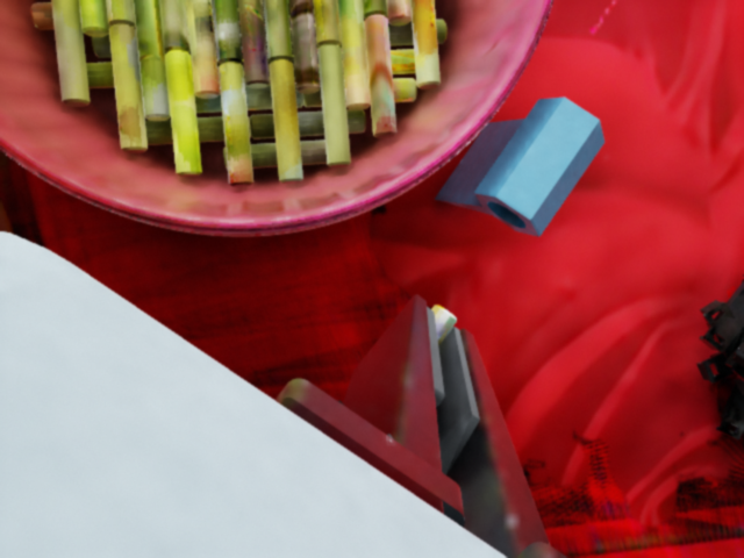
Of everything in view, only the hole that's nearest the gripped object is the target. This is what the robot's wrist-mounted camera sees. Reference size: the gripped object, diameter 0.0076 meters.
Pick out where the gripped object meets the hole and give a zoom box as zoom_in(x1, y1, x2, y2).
zoom_in(390, 180, 610, 400)
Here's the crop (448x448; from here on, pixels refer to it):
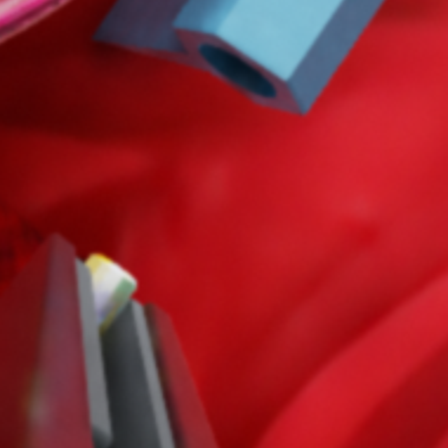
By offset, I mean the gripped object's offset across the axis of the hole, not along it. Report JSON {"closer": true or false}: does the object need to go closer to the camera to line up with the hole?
{"closer": false}
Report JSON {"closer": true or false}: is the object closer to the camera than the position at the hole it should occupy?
{"closer": true}
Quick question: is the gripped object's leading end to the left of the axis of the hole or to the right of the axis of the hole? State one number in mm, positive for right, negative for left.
1.7
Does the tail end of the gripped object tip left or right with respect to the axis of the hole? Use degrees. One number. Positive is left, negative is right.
0.8
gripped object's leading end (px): (117, 266)
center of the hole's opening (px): (237, 71)
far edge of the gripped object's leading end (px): (116, 267)
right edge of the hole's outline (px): (276, 96)
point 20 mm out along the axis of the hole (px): (156, 188)
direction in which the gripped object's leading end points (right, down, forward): [0.58, -0.81, 0.02]
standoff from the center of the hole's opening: 32.2 mm
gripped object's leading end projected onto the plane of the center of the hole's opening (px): (250, 73)
